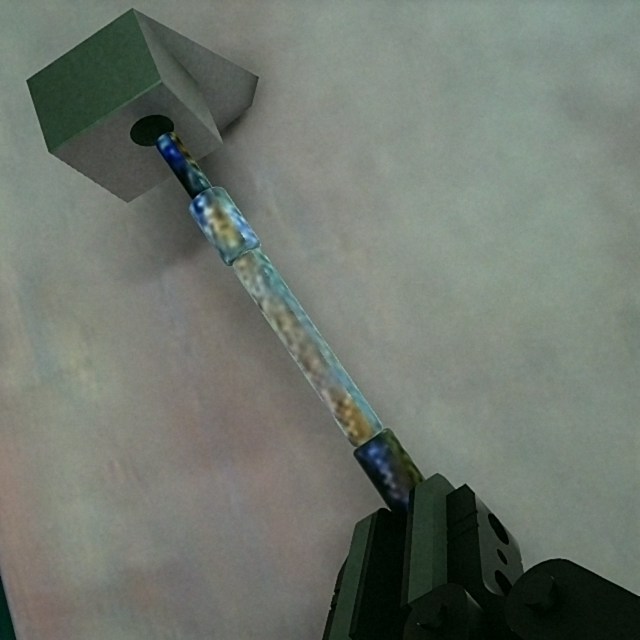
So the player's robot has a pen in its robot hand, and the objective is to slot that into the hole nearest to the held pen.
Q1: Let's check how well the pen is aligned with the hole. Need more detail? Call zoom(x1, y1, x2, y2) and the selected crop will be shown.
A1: zoom(80, 100, 220, 240)
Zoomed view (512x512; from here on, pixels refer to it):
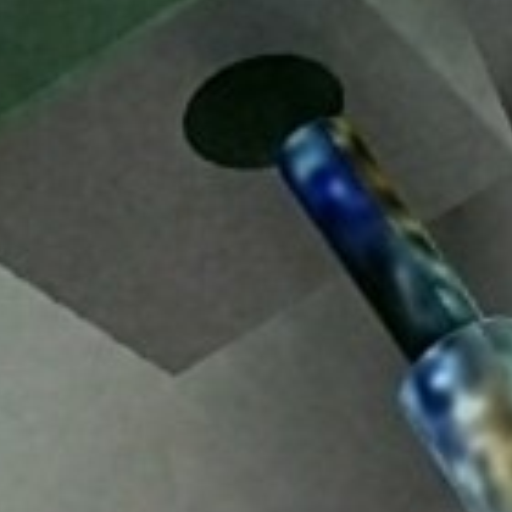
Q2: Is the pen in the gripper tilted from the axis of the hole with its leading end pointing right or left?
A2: Left
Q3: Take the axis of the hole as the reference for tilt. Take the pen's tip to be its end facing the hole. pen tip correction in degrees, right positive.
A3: 12
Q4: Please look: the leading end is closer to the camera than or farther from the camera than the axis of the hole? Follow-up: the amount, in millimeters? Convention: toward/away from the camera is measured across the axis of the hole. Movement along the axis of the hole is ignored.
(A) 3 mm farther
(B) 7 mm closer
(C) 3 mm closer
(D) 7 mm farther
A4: A
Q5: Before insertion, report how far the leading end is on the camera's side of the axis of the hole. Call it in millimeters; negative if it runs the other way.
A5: -3
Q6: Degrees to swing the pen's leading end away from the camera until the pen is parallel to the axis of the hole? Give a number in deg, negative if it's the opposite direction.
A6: 9
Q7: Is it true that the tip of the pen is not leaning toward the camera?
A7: No
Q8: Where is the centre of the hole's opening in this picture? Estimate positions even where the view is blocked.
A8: (264, 113)
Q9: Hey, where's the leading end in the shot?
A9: (309, 140)
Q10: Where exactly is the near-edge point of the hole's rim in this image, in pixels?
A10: (242, 59)
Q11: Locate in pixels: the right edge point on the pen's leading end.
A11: (346, 118)
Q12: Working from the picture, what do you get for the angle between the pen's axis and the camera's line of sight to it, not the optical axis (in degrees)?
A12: 61°
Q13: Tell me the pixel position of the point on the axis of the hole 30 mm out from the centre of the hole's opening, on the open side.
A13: (404, 472)
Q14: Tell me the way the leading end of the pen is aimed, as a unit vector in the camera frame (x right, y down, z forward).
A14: [-0.56, -0.81, 0.15]
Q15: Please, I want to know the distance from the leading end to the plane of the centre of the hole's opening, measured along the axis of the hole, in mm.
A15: 1 mm
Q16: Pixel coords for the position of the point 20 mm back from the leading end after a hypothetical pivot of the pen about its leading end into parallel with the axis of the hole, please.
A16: (400, 371)
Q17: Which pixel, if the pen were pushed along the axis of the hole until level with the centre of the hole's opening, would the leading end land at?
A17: (304, 127)
